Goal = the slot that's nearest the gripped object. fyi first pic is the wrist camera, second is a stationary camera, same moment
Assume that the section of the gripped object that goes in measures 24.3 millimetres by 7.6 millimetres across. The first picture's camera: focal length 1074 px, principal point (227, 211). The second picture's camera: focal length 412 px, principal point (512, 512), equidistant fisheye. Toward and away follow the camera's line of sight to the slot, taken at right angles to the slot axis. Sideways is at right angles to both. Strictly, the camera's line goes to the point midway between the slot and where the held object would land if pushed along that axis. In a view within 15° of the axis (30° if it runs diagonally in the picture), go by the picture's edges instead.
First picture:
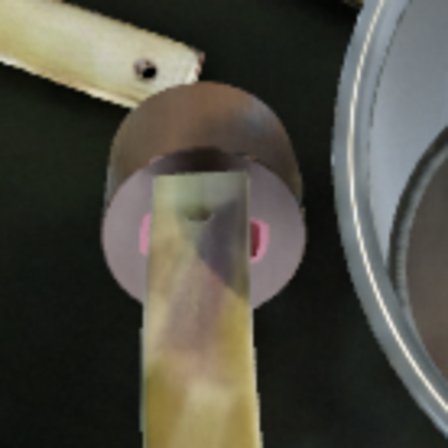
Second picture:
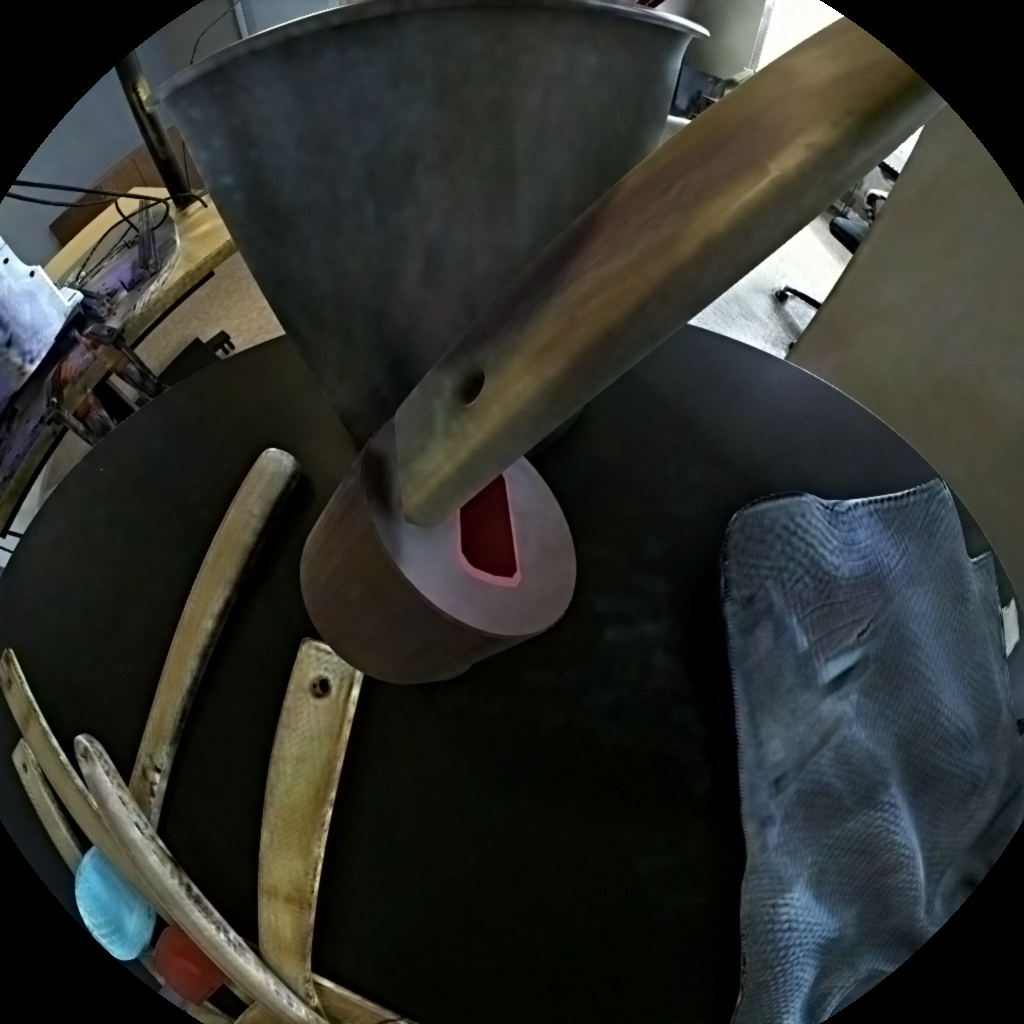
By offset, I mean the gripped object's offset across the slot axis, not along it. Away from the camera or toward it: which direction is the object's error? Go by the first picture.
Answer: Toward the camera.
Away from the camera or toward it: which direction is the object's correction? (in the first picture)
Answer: Away from the camera.
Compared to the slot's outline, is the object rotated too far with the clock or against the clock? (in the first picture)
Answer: against
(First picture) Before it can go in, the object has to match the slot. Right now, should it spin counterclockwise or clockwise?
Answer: clockwise
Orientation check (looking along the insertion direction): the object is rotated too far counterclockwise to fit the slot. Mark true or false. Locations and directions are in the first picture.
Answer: True
